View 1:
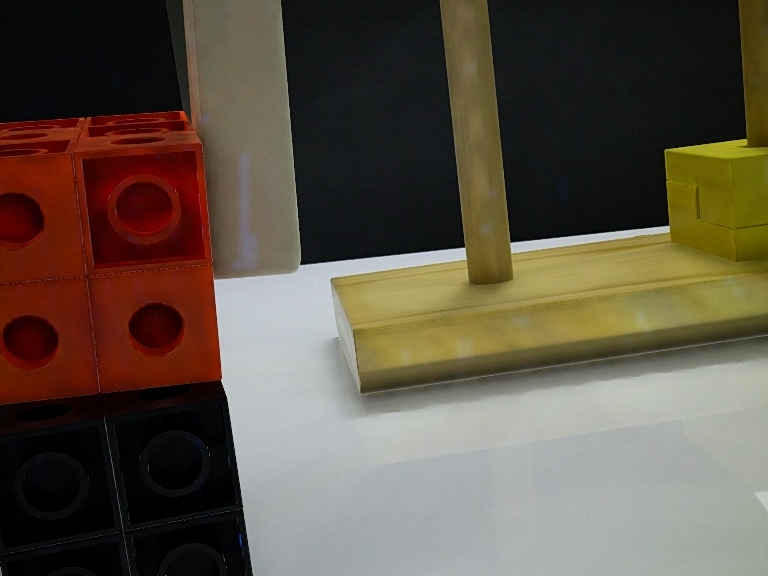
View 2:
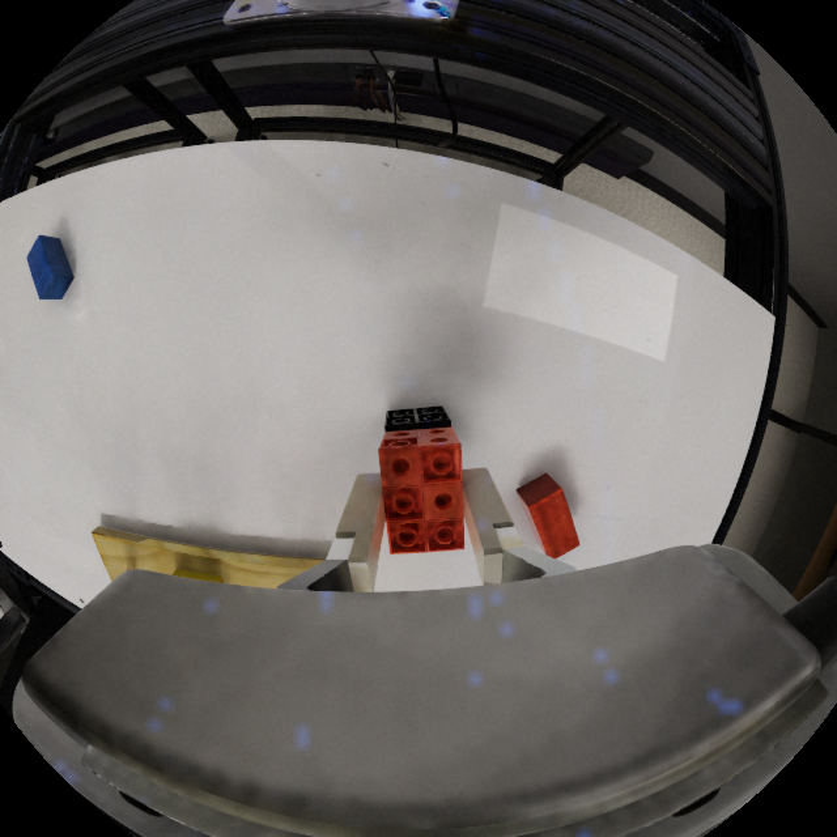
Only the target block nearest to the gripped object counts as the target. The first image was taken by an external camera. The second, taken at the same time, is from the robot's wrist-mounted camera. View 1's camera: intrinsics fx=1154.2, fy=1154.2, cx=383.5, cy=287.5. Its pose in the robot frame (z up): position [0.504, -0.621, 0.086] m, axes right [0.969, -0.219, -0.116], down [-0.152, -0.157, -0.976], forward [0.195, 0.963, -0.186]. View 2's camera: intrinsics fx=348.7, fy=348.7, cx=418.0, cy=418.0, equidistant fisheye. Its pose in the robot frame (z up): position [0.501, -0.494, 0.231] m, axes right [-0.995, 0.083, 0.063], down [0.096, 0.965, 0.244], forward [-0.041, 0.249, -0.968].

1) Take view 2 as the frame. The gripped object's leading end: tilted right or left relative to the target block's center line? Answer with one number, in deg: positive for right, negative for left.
2.6
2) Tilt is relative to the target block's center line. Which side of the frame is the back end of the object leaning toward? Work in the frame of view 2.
Left
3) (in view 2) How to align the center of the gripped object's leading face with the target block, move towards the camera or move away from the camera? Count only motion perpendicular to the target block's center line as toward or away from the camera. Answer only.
towards
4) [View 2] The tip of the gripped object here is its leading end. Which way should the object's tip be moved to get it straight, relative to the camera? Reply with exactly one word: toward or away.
toward
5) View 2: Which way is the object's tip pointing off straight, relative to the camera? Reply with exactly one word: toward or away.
away
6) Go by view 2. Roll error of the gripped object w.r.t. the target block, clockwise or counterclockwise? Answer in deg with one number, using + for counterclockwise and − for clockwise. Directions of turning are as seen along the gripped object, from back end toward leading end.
-0.9
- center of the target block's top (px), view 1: (106, 375)
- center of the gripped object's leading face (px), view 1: (103, 344)
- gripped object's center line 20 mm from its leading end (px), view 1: (91, 236)
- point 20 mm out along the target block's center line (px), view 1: (88, 266)
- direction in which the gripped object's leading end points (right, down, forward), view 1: [0.05, 0.97, 0.25]
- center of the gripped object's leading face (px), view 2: (422, 476)
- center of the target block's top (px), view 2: (421, 468)
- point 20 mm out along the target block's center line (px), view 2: (424, 482)
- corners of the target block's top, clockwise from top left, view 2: (383, 425), (451, 418), (456, 506), (394, 513)
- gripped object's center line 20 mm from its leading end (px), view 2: (423, 489)
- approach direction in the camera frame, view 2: [-0.06, -0.24, 0.97]
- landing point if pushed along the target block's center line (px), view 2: (421, 473)
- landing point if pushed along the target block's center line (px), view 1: (108, 371)
